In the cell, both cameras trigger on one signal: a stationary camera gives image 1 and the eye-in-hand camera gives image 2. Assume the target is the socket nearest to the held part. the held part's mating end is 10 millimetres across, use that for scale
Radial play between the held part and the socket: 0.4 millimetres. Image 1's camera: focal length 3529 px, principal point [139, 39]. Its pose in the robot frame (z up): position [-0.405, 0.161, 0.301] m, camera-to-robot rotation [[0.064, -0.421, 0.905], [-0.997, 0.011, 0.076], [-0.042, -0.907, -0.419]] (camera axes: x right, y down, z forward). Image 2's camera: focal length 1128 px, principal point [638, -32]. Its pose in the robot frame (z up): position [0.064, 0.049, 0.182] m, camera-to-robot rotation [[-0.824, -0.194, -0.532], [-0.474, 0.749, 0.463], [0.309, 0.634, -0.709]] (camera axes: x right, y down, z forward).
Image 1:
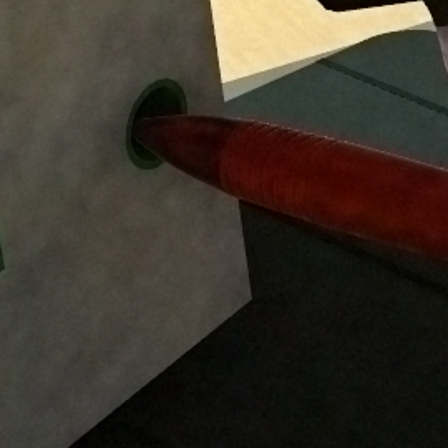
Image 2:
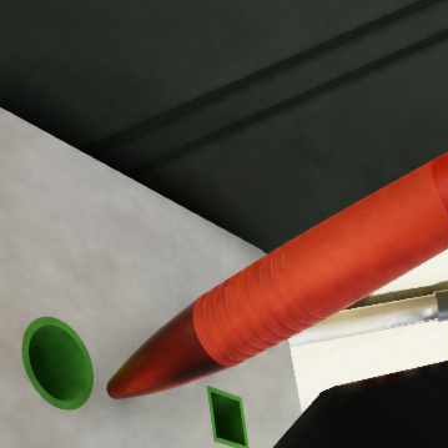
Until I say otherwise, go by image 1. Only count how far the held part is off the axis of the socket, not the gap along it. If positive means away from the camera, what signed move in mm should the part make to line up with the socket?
+7.5 mm
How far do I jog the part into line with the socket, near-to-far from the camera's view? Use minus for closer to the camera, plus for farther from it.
+7.5 mm
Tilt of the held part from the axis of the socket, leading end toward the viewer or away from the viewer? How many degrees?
Toward, 2.3°
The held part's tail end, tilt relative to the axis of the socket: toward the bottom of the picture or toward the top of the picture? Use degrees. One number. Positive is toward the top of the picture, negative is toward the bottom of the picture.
3.0
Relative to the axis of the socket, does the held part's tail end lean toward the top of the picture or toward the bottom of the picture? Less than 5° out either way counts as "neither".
neither
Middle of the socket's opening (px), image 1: [156, 124]
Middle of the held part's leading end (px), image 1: [137, 128]
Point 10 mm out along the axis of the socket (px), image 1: [211, 143]
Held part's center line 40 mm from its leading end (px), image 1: [378, 196]
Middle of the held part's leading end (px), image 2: [113, 390]
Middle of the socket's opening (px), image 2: [58, 362]
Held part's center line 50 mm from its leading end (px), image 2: [417, 217]
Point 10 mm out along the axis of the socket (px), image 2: [122, 328]
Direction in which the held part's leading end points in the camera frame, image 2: [-0.86, 0.50, 0.10]
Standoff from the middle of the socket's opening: 2.9 mm
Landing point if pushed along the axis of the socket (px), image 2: [95, 400]
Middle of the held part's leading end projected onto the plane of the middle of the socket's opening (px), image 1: [122, 123]
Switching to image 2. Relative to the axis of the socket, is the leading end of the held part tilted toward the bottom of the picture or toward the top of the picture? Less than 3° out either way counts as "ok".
ok
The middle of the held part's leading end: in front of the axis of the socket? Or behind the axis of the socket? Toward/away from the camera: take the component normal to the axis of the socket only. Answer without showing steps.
Behind
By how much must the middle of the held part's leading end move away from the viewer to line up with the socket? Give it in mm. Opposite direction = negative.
-3.5
